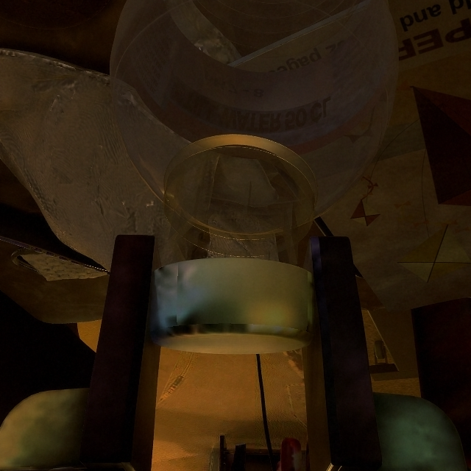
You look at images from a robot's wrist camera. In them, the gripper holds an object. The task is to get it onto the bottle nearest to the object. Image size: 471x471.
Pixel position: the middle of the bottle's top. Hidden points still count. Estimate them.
(233, 252)

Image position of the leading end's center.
(232, 281)

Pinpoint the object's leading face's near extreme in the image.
(238, 256)

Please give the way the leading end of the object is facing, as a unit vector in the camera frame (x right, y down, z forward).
[0.01, -0.94, 0.33]

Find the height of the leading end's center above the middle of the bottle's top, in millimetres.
6.2 mm

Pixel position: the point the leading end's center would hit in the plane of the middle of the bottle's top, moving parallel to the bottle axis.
(235, 252)

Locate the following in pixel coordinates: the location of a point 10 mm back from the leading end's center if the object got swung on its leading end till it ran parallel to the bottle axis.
(226, 333)

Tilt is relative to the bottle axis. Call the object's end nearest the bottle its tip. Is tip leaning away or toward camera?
toward

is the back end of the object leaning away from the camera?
yes

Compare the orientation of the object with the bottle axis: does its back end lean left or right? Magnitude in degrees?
Right, 5 degrees

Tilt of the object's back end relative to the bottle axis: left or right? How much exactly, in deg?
Right, 5 degrees

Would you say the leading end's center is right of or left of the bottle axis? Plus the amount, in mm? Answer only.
Right, 0.3 mm
